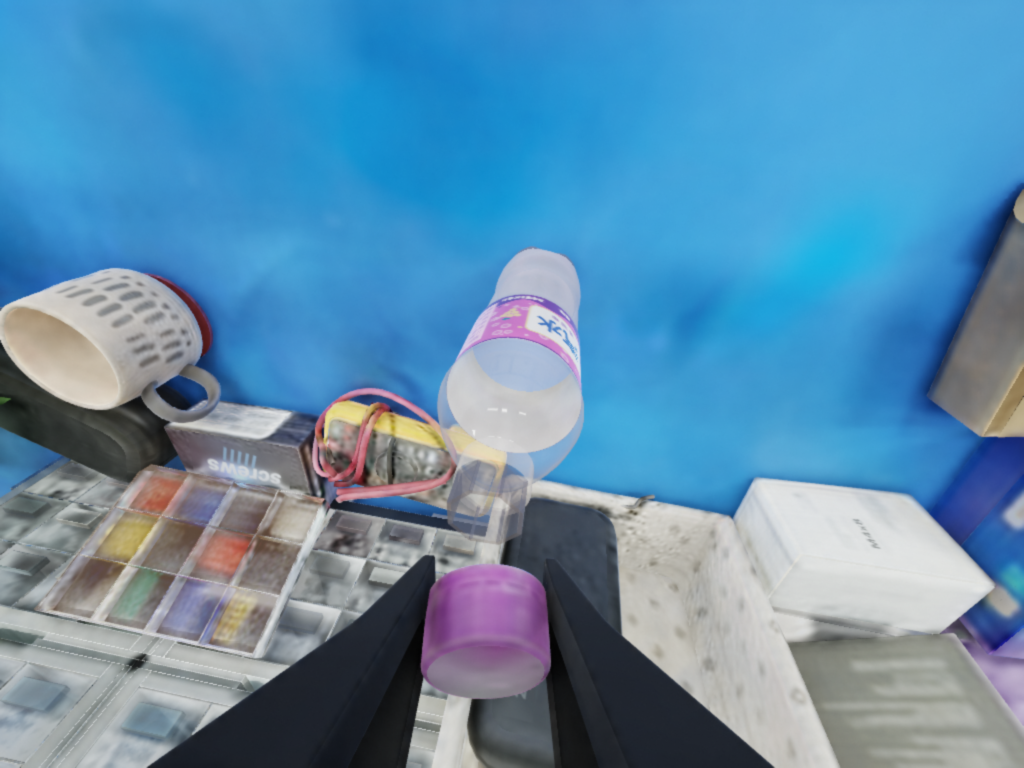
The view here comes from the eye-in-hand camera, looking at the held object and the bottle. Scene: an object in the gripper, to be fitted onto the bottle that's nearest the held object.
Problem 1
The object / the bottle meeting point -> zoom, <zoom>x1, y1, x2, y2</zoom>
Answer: <zoom>340, 420, 630, 710</zoom>
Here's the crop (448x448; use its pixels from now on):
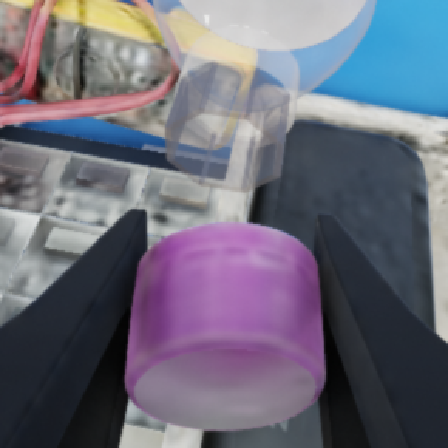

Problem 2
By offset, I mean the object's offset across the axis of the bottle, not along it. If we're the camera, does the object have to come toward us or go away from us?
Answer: toward us

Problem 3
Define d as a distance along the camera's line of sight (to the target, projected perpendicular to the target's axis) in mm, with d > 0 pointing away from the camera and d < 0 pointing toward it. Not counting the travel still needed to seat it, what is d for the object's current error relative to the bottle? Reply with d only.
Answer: 2

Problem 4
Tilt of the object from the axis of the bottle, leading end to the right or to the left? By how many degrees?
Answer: 10 degrees left

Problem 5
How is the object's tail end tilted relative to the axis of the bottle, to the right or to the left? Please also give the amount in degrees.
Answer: 10 degrees right

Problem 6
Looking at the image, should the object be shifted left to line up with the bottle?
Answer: Yes

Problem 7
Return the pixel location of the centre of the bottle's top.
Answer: (223, 152)

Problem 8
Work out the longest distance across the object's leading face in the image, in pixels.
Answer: 181

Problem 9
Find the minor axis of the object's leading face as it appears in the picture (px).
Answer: 99

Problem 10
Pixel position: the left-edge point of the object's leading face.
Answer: (136, 269)

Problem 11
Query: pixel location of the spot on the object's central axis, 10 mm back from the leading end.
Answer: (226, 339)

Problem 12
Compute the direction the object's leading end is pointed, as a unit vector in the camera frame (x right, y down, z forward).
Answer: [-0.03, -0.54, 0.84]

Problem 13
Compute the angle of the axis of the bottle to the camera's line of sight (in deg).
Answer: 52

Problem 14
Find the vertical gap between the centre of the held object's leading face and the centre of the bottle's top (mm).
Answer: 22

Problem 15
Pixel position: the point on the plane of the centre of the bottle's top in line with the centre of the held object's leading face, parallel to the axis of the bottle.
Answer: (248, 165)

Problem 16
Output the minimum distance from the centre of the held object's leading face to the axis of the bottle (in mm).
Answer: 6
